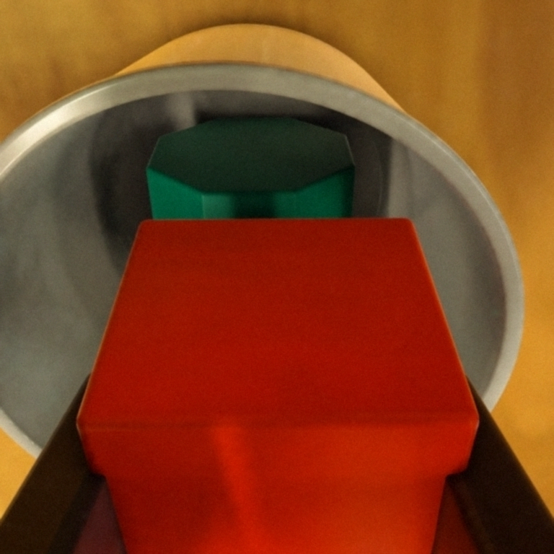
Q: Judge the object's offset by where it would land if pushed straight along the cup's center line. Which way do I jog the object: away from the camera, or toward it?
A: away
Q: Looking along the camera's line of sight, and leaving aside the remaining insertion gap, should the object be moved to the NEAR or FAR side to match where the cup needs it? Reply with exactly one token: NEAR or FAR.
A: FAR
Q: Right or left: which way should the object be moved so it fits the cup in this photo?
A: left
